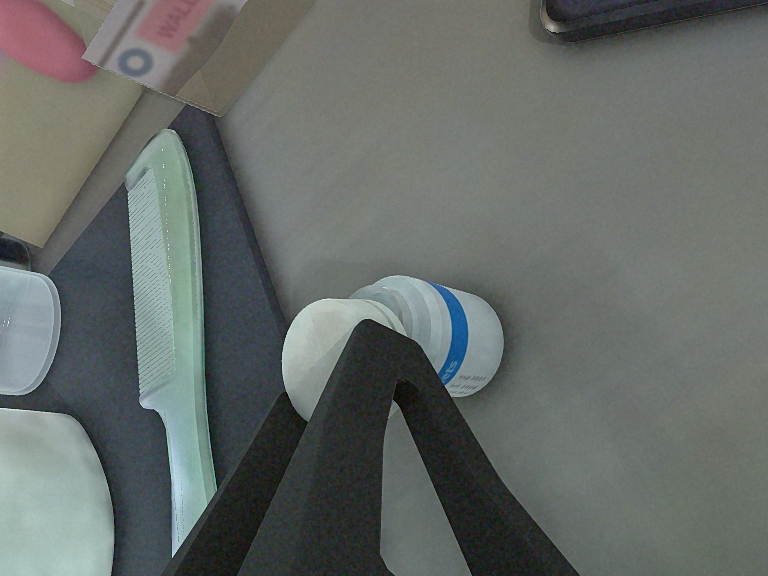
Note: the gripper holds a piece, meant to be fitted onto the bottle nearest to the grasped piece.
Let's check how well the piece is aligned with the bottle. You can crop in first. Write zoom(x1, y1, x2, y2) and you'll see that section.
zoom(190, 220, 500, 530)
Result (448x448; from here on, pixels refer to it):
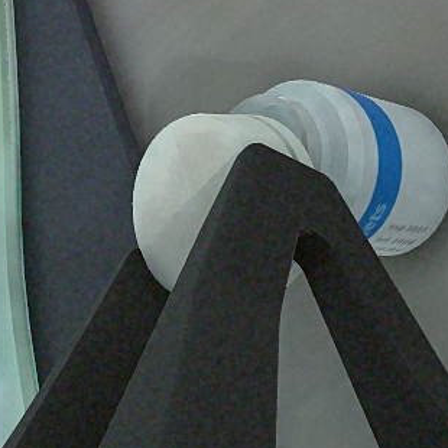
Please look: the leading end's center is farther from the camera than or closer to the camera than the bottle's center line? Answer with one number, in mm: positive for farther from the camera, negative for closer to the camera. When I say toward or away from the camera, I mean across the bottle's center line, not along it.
-8.2
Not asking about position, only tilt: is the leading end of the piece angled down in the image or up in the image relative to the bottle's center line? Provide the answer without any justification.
up
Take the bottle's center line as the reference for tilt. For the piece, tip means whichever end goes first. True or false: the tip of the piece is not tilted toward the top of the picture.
False
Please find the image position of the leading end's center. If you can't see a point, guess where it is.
[249, 205]
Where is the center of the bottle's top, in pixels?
[257, 157]
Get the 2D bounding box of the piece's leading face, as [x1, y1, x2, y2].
[186, 115, 320, 297]
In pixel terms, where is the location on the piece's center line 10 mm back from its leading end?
[202, 207]
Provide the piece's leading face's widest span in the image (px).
182
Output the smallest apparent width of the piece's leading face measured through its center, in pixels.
134
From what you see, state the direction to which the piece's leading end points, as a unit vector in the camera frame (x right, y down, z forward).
[0.65, 0.06, 0.76]
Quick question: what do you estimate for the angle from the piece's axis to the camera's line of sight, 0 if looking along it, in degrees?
42
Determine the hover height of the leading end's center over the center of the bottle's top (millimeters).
9.2
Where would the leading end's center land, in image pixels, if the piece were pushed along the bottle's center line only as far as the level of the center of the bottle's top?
[288, 210]
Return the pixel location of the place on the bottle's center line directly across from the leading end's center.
[218, 150]
